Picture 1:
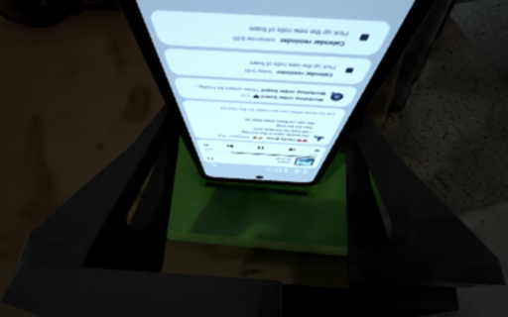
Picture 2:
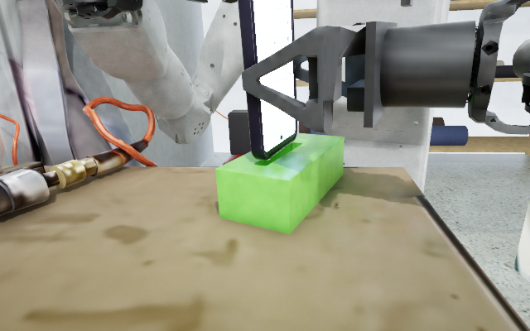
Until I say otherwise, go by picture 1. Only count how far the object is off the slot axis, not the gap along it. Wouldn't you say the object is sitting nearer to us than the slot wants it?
No
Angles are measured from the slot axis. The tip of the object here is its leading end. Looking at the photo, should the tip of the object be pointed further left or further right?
It should be pointed further left.
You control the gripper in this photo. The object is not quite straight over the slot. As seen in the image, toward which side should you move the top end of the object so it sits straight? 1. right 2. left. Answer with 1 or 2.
1
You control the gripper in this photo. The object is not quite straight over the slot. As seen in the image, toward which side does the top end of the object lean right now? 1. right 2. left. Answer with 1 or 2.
2
